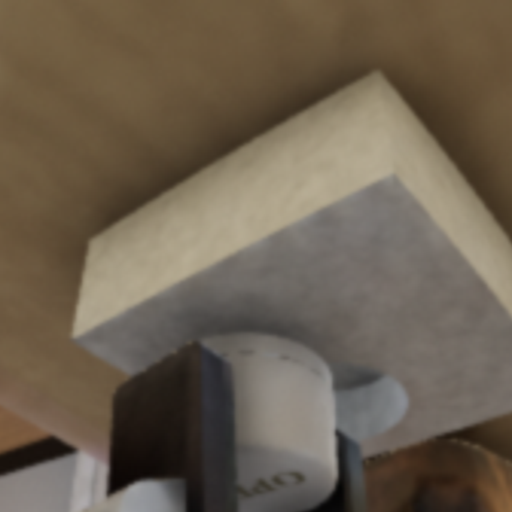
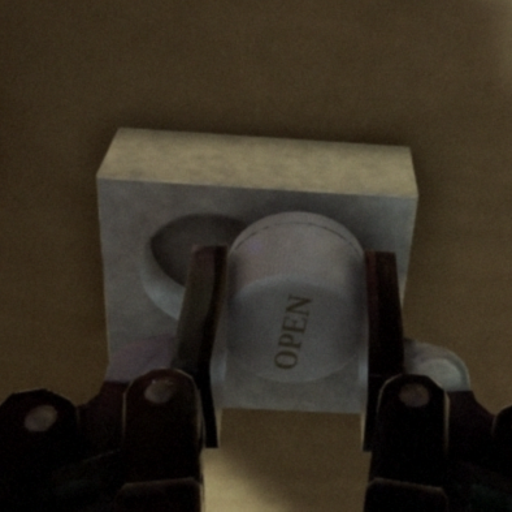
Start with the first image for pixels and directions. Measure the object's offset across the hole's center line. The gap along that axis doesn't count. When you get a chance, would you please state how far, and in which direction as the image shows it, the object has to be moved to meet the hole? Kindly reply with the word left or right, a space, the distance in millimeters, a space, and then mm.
right 15 mm
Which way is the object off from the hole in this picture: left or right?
left
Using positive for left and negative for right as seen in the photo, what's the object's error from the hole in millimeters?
+15 mm
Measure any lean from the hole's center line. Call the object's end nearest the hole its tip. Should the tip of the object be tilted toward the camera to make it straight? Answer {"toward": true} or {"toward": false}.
{"toward": true}
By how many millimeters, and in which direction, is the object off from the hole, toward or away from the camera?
13 mm toward the camera
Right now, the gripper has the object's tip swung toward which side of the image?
Left
